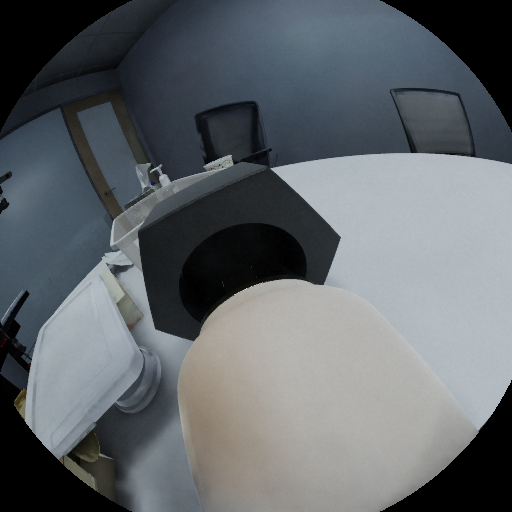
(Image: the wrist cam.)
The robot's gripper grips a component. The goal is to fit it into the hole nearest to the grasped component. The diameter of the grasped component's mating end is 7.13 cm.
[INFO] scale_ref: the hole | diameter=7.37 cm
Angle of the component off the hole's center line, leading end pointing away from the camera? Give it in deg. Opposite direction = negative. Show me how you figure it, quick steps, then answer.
Leading end at (255, 305)
50 mm back along its center line: (291, 382)
If it were straight, that would be at (290, 382)
The difference has a component of 0.3 px away from the camera
At about 0.7 px/mm, that's 0.3 / 0.7 = 0.4 mm
Its back end leans asin(0.4 / 50) = 0° that way
Answer: 0
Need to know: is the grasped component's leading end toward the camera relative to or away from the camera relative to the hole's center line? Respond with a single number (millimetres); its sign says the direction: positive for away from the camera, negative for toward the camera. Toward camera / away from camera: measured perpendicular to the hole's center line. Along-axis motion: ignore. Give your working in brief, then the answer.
Leading end at (255, 305), hole at (247, 287)
Gap along the axis ≈ 4.1 mm
Pushed straight in, it lands at (253, 301)
Its miss has a component of 15.1 px away from the camera
Scale that way ≈ 1.27 px/mm
Offset = 15.1 / 1.27 = 11.9 mm
Answer: 11.9
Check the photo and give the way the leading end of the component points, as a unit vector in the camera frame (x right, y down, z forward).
[-0.30, -0.48, 0.82]
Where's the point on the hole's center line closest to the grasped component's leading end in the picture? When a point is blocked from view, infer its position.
(249, 291)
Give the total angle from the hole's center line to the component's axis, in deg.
0°
